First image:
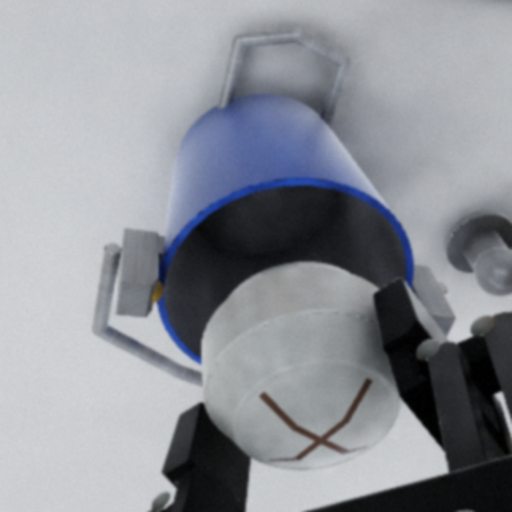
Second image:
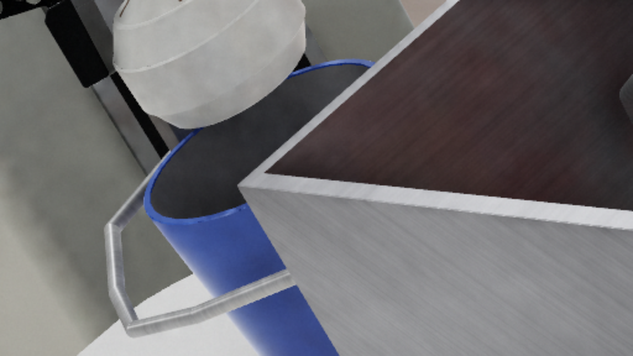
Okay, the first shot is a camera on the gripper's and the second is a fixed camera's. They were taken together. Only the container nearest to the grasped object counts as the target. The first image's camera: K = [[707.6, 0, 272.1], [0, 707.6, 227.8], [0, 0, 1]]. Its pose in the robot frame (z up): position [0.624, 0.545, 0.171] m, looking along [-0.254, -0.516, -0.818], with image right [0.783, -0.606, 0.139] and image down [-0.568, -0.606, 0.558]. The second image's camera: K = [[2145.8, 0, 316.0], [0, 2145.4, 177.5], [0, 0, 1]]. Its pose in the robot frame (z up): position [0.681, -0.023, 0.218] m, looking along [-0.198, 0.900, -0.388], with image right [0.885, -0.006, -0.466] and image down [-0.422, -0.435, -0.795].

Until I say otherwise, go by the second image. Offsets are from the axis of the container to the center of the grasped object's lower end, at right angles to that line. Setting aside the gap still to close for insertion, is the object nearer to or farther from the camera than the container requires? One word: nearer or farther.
farther

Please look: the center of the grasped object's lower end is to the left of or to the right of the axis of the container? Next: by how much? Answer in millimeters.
2 mm right

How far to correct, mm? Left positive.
2 mm

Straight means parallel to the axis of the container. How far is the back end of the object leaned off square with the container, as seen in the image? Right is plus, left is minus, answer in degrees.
-2.3°
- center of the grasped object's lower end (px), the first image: (295, 320)
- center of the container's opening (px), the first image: (287, 291)
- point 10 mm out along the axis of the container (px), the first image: (294, 317)
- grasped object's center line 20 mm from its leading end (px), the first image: (309, 385)
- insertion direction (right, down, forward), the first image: [-0.14, -0.56, 0.82]
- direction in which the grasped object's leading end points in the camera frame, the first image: [-0.12, -0.59, 0.80]
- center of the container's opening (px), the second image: (263, 138)
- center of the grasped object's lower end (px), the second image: (240, 83)
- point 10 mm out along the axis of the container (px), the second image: (243, 104)
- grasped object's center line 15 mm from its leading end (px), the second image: (207, 32)
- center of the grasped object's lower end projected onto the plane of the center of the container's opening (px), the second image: (268, 132)
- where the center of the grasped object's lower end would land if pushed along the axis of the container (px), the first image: (286, 282)
